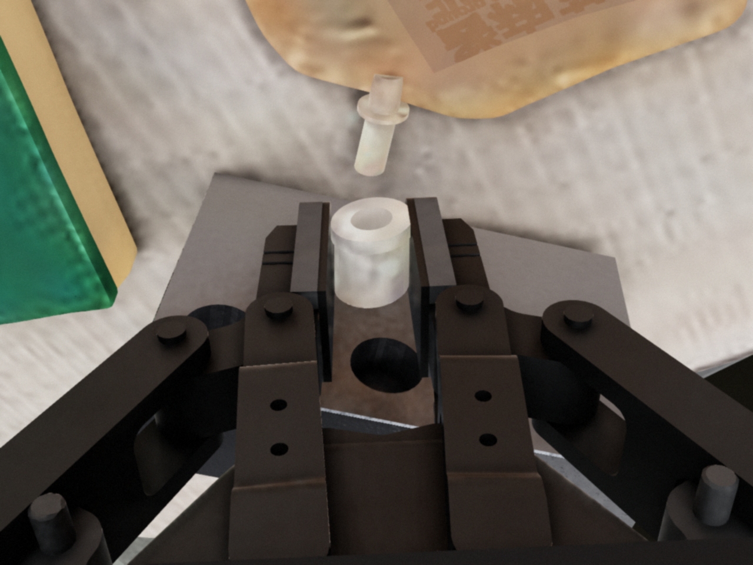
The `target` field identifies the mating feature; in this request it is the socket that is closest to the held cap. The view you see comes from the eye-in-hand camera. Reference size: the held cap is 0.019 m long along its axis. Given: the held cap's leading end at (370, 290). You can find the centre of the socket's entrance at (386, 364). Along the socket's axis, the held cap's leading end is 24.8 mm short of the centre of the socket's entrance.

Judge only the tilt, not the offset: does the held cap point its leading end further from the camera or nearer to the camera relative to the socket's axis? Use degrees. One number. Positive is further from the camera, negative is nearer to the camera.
-4

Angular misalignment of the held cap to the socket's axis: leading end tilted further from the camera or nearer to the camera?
Nearer

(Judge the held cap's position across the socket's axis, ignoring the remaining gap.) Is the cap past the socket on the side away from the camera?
No

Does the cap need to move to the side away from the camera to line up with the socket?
Yes

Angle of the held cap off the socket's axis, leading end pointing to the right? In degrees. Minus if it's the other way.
12

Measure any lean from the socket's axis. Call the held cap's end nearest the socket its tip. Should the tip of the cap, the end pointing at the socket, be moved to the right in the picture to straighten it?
No

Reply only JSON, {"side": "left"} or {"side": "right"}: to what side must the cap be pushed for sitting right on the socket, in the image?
{"side": "right"}

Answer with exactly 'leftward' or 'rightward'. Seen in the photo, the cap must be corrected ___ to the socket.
rightward

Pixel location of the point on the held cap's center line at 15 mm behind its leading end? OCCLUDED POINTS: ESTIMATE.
(370, 232)

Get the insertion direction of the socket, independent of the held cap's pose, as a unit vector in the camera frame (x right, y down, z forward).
[-0.20, 0.75, 0.63]

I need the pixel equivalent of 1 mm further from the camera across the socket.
2.9

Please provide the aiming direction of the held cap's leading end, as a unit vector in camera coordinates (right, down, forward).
[-0.01, 0.83, 0.55]

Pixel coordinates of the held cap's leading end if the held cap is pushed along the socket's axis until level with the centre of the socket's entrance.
(350, 367)
